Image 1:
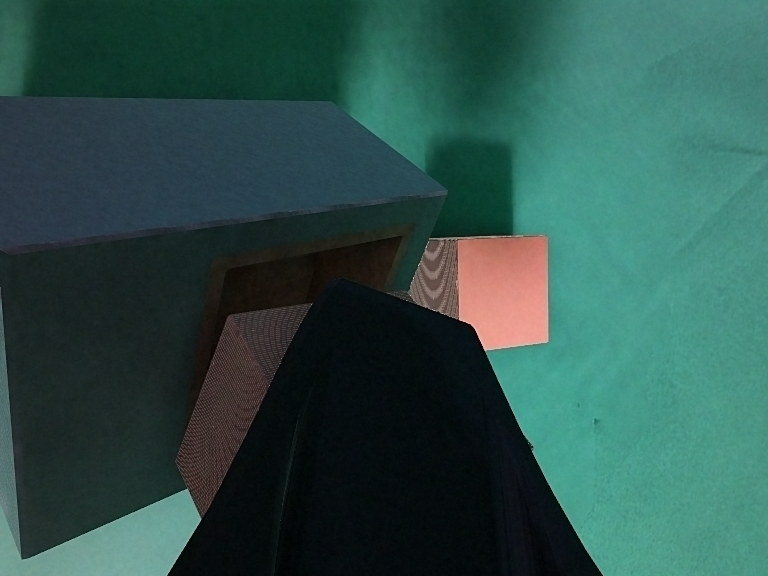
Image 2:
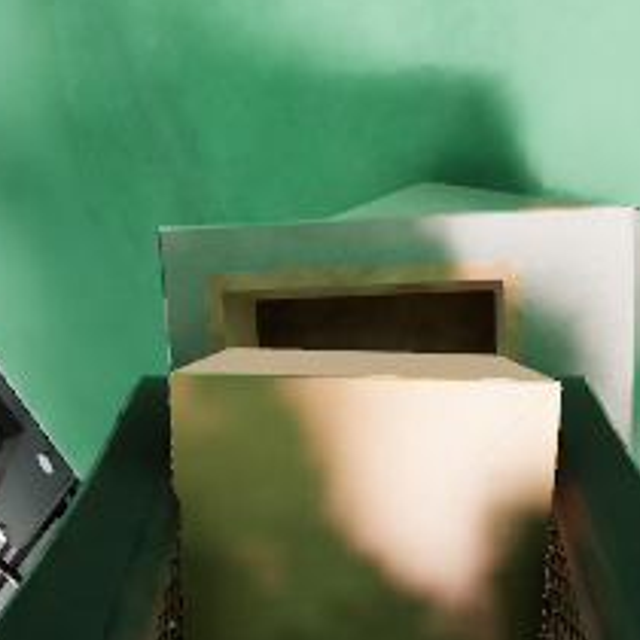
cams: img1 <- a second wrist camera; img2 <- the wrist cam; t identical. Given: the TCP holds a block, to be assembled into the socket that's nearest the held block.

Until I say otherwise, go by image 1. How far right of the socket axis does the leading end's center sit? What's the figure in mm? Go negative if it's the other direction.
-4.9
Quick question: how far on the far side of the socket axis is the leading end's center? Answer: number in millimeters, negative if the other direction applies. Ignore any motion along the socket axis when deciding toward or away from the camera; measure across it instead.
-4.0
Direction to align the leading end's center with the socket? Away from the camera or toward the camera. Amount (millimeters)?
4.0 mm away
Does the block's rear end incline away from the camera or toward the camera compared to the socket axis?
Away
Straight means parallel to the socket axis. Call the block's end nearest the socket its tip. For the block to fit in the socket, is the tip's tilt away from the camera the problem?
No
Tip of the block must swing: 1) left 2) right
1
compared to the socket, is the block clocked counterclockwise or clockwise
clockwise
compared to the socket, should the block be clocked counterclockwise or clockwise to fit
counterclockwise
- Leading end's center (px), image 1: (291, 373)
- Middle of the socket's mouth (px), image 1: (300, 334)
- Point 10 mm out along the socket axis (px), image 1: (336, 375)
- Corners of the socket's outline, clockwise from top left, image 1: (225, 269), (403, 235), (349, 376), (194, 436)
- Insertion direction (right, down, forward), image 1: [-0.62, -0.60, 0.51]
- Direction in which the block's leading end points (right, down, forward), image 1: [-0.54, -0.68, 0.50]
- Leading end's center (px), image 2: (363, 482)
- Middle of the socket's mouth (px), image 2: (367, 422)
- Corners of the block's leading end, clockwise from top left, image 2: (226, 347), (503, 355), (488, 604), (231, 601)
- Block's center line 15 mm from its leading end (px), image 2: (363, 514)
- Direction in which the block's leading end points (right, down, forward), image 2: [-0.04, -0.25, 0.97]
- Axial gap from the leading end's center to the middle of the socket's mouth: 6.9 mm
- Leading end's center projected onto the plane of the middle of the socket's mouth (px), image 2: (368, 473)
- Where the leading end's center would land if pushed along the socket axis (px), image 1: (267, 343)
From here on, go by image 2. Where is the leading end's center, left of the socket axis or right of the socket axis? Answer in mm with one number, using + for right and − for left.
0.1
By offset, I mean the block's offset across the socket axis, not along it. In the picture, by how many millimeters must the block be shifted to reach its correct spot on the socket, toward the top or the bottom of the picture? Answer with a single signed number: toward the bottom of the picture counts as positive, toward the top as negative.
-6.3 mm
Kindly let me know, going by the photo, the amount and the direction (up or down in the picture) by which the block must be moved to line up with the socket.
Up, 6.3 mm
